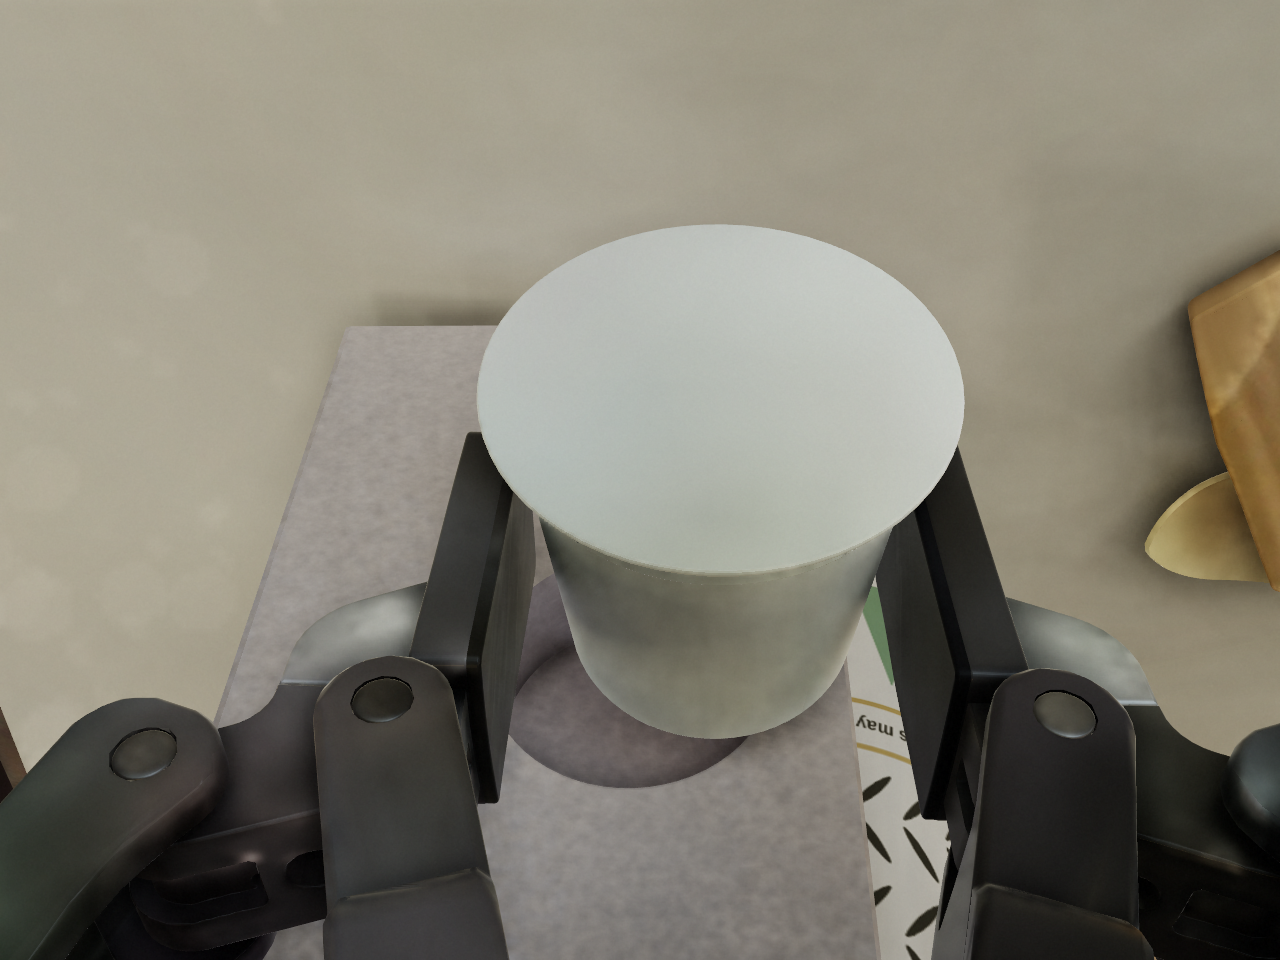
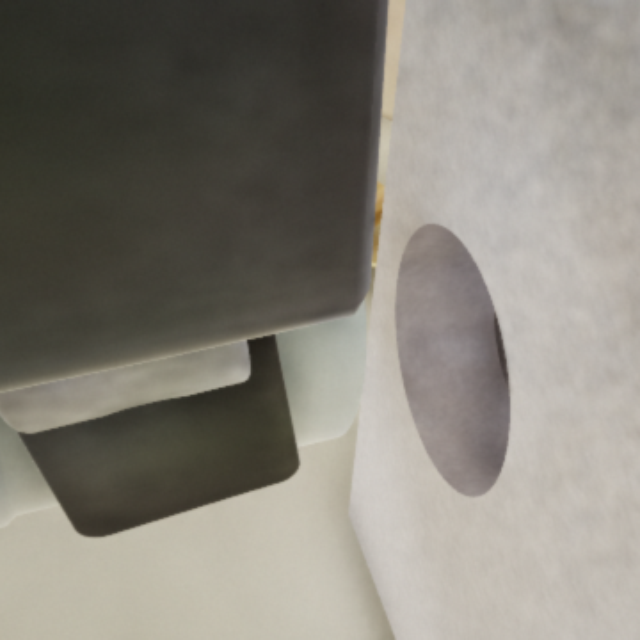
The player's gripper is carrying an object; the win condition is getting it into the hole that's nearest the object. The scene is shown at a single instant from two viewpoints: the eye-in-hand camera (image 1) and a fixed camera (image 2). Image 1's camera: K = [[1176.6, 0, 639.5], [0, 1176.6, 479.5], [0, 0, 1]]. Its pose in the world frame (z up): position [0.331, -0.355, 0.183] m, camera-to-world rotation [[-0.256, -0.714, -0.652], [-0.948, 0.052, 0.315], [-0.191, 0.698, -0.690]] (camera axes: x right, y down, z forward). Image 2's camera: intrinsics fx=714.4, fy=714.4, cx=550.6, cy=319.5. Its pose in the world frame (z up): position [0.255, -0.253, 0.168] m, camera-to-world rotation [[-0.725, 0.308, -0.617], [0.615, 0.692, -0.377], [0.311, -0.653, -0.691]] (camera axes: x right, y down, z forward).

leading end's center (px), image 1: (710, 613)
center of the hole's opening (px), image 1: (631, 660)
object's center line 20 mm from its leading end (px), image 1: (713, 520)
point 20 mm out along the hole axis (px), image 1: (626, 570)
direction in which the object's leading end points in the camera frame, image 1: [0.03, 0.64, 0.77]
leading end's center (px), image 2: (322, 311)
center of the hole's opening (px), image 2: (444, 361)
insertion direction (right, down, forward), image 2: [0.85, -0.14, 0.51]
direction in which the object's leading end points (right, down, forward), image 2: [0.82, -0.07, 0.56]
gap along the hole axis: 15.2 mm
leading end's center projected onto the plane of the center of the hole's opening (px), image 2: (419, 298)
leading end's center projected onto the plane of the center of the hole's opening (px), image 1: (709, 680)
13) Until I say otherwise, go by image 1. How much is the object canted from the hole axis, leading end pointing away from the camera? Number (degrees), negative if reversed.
5
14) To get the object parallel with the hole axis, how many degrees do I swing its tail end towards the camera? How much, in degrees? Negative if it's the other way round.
-5
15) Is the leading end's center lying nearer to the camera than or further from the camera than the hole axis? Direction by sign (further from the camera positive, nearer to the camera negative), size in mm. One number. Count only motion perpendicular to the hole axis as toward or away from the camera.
-3.6
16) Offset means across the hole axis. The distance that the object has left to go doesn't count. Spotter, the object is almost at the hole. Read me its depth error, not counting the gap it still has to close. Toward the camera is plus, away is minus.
+3.6 mm
